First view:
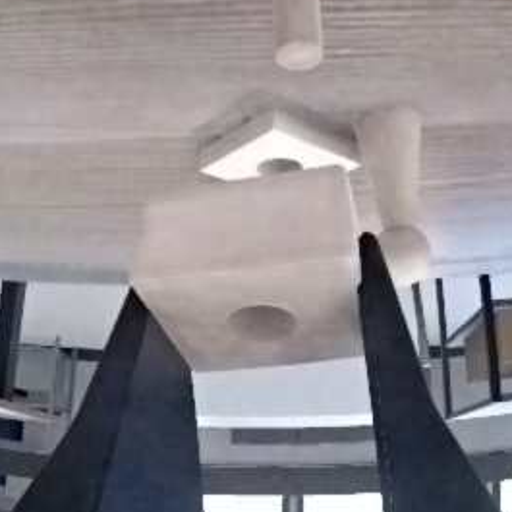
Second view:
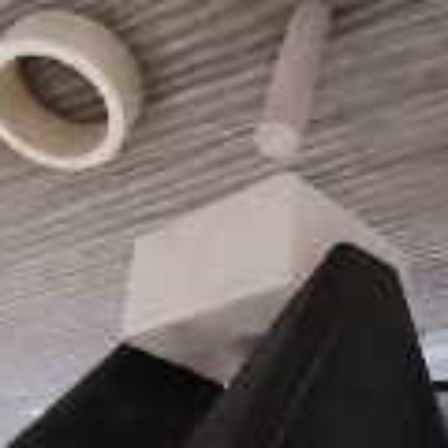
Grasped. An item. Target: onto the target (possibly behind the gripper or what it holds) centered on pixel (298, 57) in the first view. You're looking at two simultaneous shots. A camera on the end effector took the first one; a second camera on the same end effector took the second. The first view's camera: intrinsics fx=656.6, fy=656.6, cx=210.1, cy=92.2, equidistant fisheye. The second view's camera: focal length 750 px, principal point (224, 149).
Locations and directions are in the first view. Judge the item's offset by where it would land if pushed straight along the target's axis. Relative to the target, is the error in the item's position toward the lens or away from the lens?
Away from the lens
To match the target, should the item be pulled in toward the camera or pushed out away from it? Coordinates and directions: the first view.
Pulled in
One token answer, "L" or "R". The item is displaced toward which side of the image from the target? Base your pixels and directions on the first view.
L
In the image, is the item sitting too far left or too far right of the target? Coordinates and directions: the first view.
Left
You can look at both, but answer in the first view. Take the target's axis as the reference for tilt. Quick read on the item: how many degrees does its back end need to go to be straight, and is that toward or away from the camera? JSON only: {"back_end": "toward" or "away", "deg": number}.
{"back_end": "away", "deg": 18}
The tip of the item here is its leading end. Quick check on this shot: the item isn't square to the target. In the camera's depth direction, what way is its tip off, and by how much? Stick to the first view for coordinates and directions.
Away from the camera, 18°
